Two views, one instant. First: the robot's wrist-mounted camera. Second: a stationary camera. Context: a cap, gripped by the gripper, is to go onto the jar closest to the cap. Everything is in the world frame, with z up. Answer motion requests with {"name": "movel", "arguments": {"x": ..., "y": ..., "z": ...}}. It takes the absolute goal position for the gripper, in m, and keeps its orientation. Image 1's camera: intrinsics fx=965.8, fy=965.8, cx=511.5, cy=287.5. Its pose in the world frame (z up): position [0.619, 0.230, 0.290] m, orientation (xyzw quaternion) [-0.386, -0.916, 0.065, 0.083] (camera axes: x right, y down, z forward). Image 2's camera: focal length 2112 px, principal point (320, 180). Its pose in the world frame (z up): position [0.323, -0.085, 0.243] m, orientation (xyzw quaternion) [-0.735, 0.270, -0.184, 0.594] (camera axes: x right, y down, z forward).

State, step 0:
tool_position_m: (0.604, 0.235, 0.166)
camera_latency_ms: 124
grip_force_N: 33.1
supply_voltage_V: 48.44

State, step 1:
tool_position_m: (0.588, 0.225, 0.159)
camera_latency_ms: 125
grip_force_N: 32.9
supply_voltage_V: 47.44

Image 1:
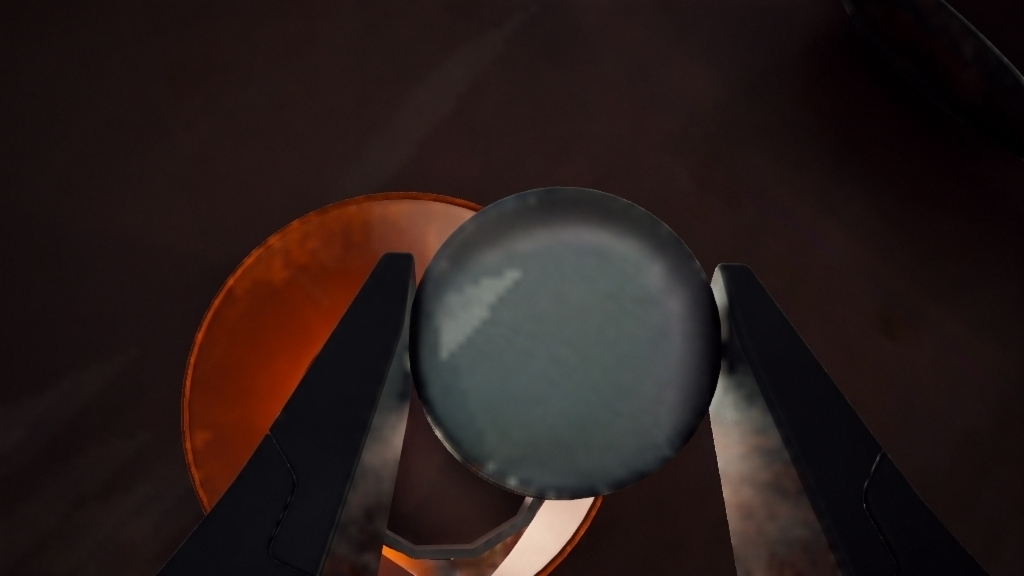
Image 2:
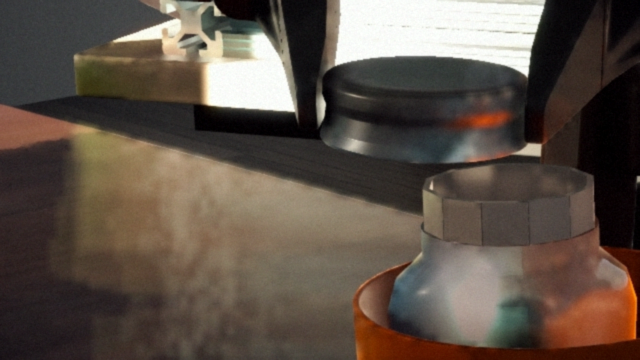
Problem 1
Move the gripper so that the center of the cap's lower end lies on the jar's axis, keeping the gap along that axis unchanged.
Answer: {"name": "movel", "arguments": {"x": 0.608, "y": 0.222, "z": 0.159}}
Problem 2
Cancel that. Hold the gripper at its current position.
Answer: {"name": "movel", "arguments": {"x": 0.588, "y": 0.225, "z": 0.159}}
